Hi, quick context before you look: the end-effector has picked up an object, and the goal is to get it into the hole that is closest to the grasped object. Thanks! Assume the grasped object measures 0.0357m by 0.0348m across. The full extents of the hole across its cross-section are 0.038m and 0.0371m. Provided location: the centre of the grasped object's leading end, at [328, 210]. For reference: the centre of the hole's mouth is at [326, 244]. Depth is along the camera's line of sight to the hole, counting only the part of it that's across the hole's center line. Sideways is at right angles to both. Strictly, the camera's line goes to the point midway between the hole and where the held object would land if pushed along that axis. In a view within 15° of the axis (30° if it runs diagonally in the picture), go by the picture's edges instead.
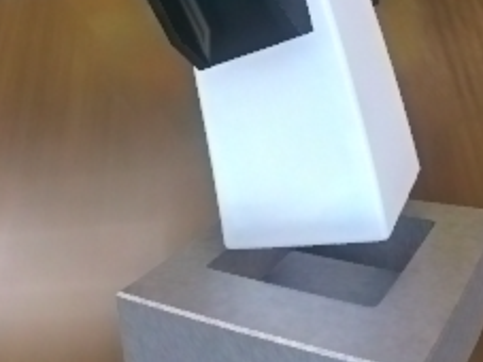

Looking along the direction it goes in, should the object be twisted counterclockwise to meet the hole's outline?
No.

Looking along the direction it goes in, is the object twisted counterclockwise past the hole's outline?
Yes.

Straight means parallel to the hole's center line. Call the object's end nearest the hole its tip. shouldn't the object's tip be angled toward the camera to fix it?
no

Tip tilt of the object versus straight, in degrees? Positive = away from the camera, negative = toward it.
-3°

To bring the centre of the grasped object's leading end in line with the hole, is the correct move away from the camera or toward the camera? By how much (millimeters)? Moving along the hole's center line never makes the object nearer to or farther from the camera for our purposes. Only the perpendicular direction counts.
7 mm toward

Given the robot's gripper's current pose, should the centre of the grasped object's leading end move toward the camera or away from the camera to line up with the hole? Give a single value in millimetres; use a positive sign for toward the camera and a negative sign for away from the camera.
7

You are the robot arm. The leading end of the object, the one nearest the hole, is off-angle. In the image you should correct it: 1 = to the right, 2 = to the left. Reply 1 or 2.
2

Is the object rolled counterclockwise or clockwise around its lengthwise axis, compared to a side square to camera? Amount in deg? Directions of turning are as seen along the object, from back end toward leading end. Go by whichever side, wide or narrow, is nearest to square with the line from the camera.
22 degrees clockwise
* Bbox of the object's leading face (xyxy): [222, 169, 422, 253]
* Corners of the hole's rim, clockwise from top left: [201, 269], [289, 198], [438, 219], [376, 308]
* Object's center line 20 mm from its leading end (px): [307, 118]
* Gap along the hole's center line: 5 mm
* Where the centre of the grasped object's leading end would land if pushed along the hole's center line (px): [329, 230]
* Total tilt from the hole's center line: 11 degrees
